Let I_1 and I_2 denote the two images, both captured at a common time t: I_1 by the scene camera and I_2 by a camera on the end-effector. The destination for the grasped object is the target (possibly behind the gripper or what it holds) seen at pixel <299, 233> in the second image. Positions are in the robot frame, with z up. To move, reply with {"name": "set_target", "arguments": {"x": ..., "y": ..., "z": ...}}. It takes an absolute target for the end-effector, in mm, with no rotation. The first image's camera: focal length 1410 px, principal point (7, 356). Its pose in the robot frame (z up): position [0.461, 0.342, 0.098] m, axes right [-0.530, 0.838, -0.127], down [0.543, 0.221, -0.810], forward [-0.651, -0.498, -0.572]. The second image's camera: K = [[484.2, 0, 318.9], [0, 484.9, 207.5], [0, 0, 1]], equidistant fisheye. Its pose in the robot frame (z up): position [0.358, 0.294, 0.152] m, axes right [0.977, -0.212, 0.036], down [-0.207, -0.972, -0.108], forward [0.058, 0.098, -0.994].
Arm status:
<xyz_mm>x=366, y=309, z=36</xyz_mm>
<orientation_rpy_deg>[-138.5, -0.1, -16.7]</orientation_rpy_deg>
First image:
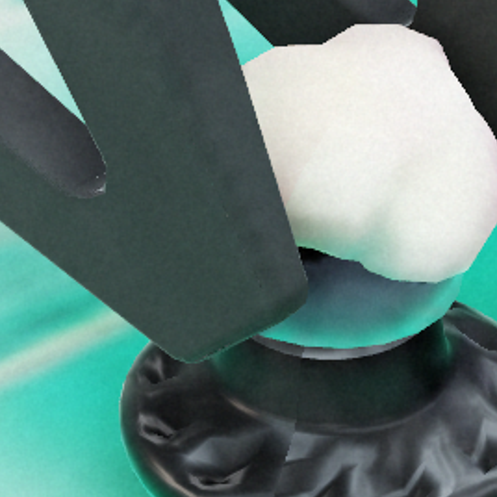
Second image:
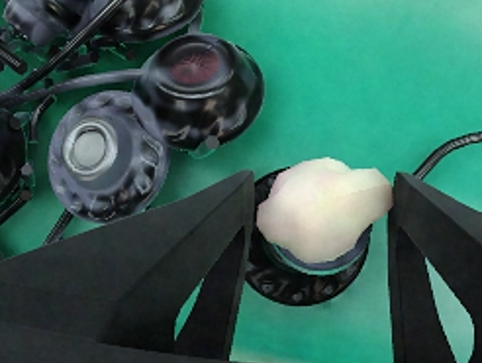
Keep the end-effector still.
{"name": "set_target", "arguments": {"x": 366, "y": 309, "z": 36}}
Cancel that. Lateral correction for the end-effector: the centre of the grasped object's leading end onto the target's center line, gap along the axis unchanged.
{"name": "set_target", "arguments": {"x": 361, "y": 308, "z": 36}}
